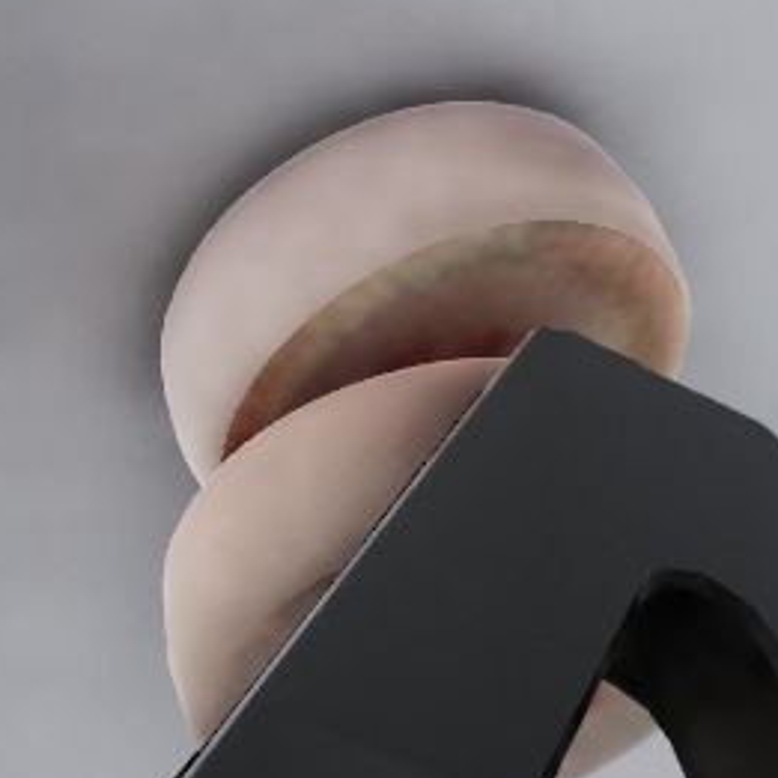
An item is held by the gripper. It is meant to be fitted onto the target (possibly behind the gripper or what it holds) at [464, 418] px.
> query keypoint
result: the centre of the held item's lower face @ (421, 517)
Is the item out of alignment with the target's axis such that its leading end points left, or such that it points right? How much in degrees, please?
8° right
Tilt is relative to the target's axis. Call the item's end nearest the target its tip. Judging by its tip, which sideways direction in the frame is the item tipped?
Right
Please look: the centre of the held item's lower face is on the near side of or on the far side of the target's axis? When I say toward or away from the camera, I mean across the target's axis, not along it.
far side
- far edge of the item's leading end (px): (490, 643)
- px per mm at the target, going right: 20.2
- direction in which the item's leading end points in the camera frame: [-0.21, -0.68, 0.70]
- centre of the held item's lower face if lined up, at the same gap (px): (488, 462)
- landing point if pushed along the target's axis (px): (398, 473)
